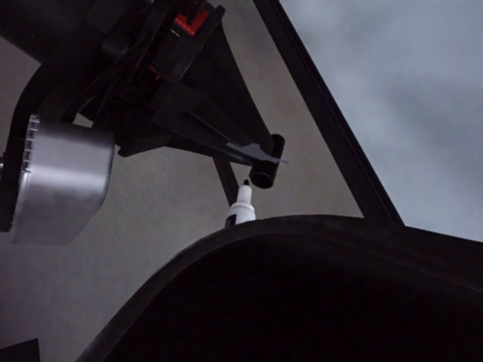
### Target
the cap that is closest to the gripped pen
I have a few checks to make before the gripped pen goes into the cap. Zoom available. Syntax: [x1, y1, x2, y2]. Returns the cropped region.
[210, 150, 310, 250]
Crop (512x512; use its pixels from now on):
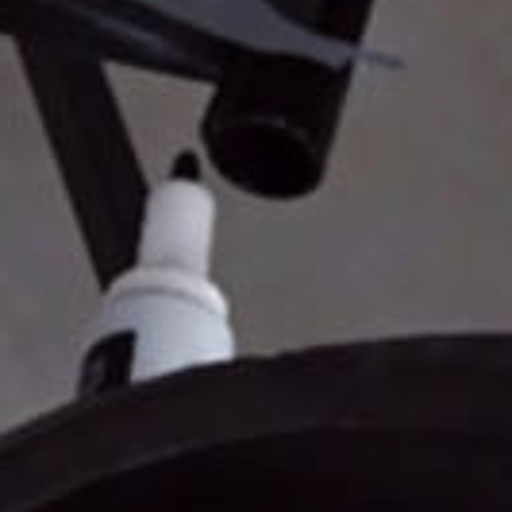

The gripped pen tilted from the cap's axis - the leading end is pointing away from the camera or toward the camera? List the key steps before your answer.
If it were straight, the gripped pen would be seen about 52° from end-on
It's seen about 45° from end-on
Its tail end leans 52 - 45 = 7° toward the camera, so its leading end points away from the camera
=> away

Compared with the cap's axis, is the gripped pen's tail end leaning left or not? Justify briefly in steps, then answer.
Leading end at (188, 153)
20 mm back along its center line: (168, 286)
If it were straight, that would be at (133, 290)
The difference has a component of 32.1 px right
At about 9.43 px/mm, that's 32.1 / 9.43 = 3.4 mm
Its tail end leans asin(3.4 / 20) = 10° that way, so its leading end points left
=> no
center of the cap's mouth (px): (263, 159)
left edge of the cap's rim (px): (216, 140)
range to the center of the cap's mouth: 18.7 cm
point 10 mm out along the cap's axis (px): (239, 225)
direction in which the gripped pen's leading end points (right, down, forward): [0.12, -0.70, 0.71]
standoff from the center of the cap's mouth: 2.7 mm
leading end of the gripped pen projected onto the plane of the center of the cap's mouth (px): (195, 135)
